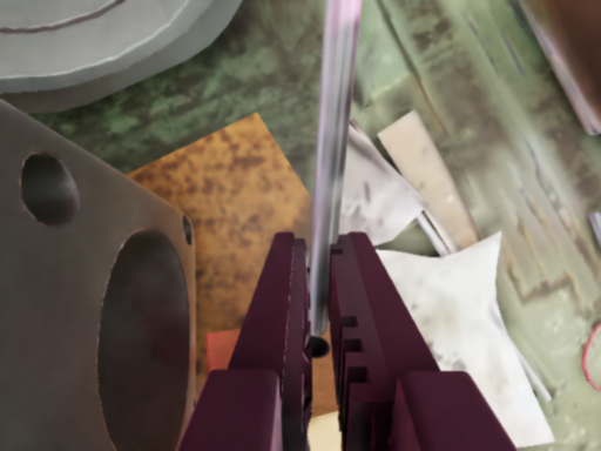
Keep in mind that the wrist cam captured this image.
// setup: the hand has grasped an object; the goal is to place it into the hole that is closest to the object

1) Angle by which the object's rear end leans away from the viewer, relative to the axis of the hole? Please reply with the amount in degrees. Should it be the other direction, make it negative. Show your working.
If it were straight, the object would be seen about 50° from end-on
It's seen about 47° from end-on
Its rear end leans 50 - 47 = 3° toward the viewer, so its leading end points away from the viewer
=> -3
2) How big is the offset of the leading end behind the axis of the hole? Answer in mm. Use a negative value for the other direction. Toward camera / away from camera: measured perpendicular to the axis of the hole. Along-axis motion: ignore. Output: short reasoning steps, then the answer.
Leading end at (317, 329), hole at (314, 346)
Gap along the axis ≈ 4.5 mm
Pushed straight in, it lands at (315, 345)
Its miss has a component of 1.6 px away from the viewer
Scale that way ≈ 3.22 px/mm
Offset = 1.6 / 3.22 = 0.5 mm
=> 0.5
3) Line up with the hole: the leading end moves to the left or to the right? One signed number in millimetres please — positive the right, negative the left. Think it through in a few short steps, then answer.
Leading end at (317, 329), hole at (314, 346)
Gap along the axis ≈ 4.5 mm
Pushed straight in, it lands at (315, 345)
Its miss has a component of 1.1 px to the right
Scale that way ≈ 4.5 px/mm
Offset = 1.1 / 4.5 = 0.2 mm
=> -0.2
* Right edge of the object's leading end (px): (328, 330)
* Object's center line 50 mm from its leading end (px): (337, 78)
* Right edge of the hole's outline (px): (328, 348)
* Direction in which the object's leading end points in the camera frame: [-0.04, 0.90, 0.43]
